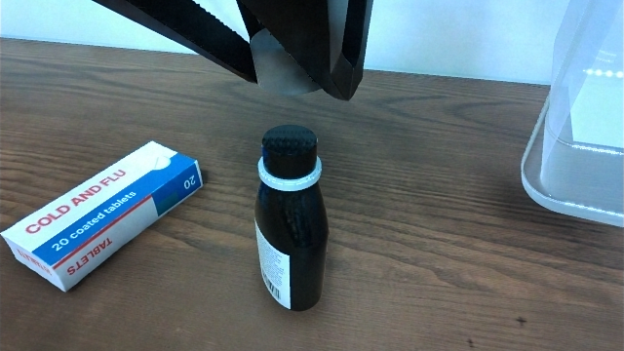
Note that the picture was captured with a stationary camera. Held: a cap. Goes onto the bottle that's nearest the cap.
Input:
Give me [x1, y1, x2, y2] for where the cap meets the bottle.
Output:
[230, 50, 390, 210]
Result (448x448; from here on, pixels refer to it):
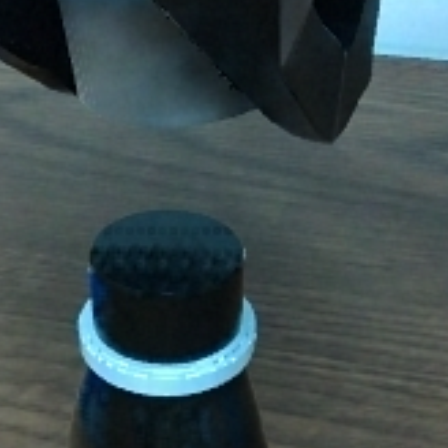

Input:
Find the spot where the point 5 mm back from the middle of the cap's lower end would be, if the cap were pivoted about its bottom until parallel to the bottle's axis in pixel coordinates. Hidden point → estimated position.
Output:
[190, 35]

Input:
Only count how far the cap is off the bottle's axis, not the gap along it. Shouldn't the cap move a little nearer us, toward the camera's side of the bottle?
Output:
No

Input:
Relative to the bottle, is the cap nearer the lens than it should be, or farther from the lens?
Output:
Nearer

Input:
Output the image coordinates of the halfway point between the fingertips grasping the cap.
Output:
[215, 93]

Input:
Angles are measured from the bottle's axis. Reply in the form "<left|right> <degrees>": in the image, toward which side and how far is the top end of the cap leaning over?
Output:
left 8

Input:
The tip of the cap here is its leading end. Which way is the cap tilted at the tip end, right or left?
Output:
Right

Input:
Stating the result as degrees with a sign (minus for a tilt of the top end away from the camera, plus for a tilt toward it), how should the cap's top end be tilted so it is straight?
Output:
-2°

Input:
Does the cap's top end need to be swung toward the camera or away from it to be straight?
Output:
The top end needs to be swung away from the camera.

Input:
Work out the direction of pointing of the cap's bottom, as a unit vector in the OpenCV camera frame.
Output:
[0.11, 0.74, 0.66]

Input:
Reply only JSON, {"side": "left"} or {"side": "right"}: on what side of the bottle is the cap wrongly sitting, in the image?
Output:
{"side": "right"}

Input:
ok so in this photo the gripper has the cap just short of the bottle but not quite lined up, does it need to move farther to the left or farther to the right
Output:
farther to the left

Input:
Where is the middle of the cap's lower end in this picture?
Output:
[190, 72]

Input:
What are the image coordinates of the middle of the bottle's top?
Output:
[167, 248]

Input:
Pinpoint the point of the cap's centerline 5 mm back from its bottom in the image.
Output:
[184, 36]

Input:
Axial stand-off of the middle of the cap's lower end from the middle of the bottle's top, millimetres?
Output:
31.4 mm

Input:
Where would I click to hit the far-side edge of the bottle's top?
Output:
[167, 207]

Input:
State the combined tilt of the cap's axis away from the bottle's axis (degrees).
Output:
9
